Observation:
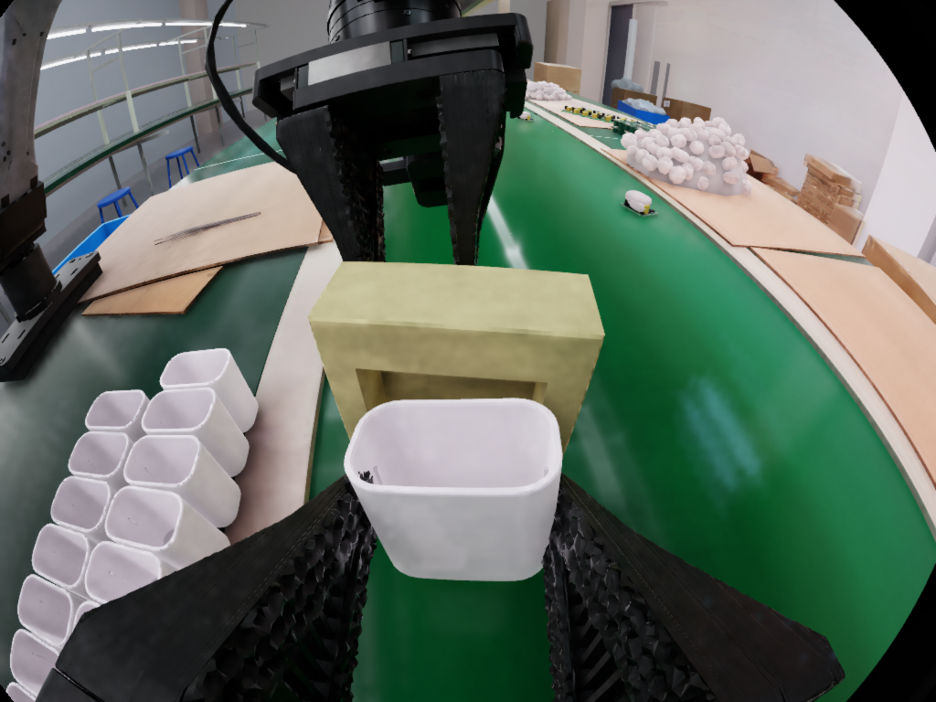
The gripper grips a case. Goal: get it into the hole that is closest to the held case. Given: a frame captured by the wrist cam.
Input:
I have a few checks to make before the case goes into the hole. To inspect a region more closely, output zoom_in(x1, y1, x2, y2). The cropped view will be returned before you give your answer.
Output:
zoom_in(250, 250, 660, 660)
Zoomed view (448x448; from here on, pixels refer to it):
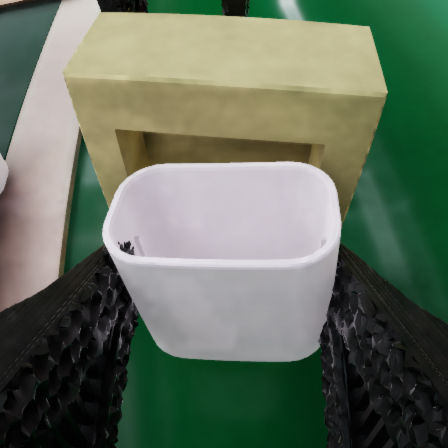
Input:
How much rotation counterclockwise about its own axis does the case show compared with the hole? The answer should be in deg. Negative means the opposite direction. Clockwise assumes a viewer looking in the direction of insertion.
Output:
6
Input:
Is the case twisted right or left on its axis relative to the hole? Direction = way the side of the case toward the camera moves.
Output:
Left
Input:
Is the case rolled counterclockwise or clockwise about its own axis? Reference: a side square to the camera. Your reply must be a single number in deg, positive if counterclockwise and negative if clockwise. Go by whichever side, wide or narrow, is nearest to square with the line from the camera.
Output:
9
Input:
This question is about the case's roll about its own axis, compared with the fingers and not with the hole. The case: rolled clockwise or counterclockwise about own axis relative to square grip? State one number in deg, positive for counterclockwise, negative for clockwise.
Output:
7
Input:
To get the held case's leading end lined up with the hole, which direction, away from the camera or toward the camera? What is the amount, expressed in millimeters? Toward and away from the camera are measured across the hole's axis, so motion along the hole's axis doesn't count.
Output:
Toward, 0.8 mm
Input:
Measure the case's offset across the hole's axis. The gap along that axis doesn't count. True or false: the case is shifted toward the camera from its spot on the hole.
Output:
False
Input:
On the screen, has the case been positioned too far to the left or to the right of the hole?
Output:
It has been positioned too far to the right.
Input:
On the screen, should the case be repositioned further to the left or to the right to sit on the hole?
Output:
It should be repositioned further to the left.
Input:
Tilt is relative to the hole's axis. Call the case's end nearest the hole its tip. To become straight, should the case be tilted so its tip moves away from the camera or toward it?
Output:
It should be tilted so its tip moves toward the camera.
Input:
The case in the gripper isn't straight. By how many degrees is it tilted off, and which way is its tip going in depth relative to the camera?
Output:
9°, tip away from the camera
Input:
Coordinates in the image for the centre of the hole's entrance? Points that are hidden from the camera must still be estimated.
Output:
(219, 196)
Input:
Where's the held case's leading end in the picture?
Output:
(235, 226)
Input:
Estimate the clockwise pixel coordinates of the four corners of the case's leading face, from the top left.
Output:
(145, 162), (311, 159), (307, 274), (179, 273)
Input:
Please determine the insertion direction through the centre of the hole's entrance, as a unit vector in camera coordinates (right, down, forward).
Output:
[0.09, -0.68, 0.73]
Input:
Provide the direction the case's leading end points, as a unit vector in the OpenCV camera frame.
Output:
[0.07, -0.56, 0.83]
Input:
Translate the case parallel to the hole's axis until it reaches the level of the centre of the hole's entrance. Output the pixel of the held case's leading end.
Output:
(238, 200)
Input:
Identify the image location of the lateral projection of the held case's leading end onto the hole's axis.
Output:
(215, 222)
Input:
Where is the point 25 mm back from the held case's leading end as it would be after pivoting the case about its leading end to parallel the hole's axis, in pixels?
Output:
(225, 324)
